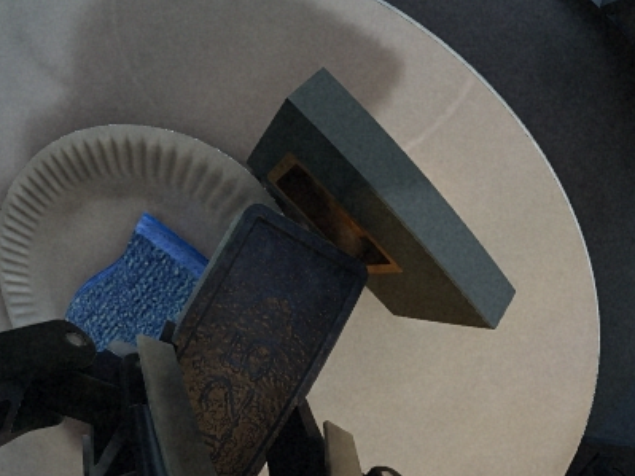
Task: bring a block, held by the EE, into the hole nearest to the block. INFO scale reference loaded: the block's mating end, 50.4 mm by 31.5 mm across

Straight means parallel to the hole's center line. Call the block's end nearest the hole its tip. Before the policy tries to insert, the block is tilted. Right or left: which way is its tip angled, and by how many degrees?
Left, 15 degrees

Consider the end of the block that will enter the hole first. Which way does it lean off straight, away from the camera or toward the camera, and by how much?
Toward the camera, 5°

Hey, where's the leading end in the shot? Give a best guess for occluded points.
(303, 236)

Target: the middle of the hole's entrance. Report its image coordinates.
(329, 220)

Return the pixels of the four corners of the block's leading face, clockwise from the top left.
(243, 210), (257, 198), (371, 265), (338, 265)

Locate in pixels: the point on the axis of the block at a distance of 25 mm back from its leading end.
(272, 295)

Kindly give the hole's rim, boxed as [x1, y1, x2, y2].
[274, 162, 392, 266]

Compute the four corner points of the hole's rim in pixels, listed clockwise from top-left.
(274, 183), (296, 162), (392, 264), (354, 266)

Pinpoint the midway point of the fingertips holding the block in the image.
(222, 374)

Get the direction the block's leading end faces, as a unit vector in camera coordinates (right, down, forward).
[0.48, -0.84, 0.25]

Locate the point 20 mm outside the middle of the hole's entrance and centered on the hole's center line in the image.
(296, 257)

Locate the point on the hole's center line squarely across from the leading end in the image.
(308, 243)

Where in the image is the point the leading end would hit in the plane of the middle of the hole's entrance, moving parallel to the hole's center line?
(324, 213)
